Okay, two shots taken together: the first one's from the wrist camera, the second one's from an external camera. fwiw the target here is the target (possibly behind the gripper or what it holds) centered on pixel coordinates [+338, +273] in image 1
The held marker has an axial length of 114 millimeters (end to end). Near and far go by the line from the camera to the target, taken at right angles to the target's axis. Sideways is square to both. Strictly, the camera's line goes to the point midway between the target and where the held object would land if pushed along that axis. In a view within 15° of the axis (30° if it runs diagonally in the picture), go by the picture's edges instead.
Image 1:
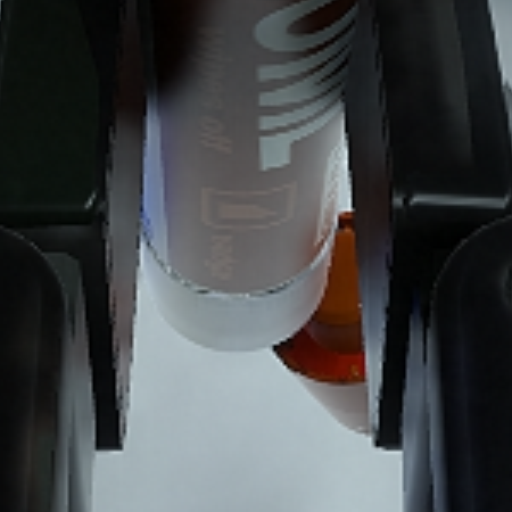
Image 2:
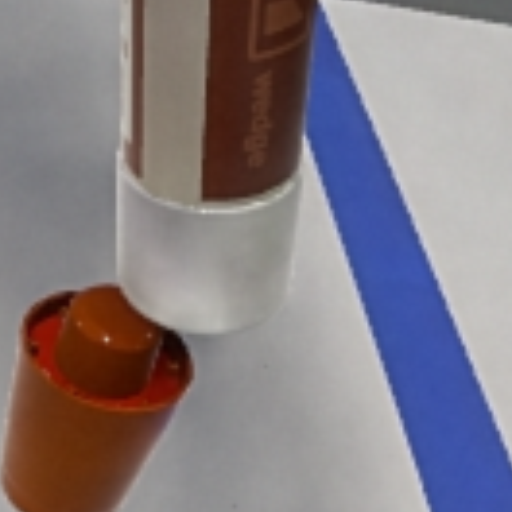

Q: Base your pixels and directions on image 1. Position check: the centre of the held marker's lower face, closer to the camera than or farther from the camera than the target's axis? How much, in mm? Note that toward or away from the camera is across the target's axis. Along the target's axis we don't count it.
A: farther, 4.4 mm
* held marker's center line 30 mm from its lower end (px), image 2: (215, 40)

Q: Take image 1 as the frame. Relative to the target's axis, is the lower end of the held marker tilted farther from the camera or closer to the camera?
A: farther
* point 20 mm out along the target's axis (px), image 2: (172, 158)
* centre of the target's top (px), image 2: (119, 310)
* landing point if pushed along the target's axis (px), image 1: (242, 277)

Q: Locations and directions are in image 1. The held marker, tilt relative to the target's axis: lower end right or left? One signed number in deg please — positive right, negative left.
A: -10.5

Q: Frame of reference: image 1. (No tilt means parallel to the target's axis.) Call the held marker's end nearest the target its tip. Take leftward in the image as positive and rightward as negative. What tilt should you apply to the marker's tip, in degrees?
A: -10.5°
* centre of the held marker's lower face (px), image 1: (236, 265)
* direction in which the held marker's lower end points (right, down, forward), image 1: [-0.07, 0.45, 0.89]
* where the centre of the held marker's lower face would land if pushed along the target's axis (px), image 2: (195, 297)
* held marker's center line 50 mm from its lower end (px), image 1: (244, 33)
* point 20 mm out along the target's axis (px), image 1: (298, 181)
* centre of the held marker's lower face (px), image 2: (203, 278)

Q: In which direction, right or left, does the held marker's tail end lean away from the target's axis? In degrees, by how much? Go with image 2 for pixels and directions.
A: left, 13.1 degrees
